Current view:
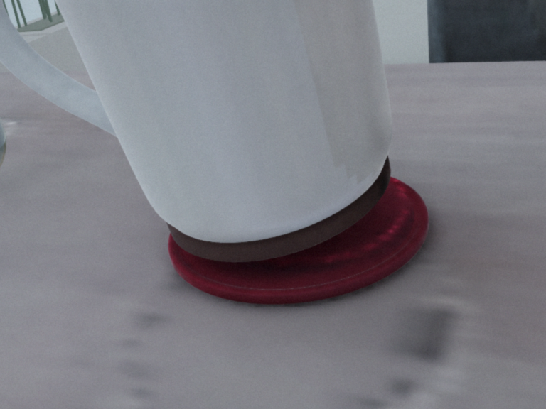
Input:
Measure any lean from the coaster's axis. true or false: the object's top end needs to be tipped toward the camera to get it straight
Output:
false

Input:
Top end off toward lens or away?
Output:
toward

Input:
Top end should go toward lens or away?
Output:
away

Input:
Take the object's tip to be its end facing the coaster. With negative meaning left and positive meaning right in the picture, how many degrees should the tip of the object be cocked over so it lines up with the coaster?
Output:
-8°

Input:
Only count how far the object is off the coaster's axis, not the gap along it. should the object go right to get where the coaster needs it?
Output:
yes

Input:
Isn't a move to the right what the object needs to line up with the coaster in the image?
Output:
Yes
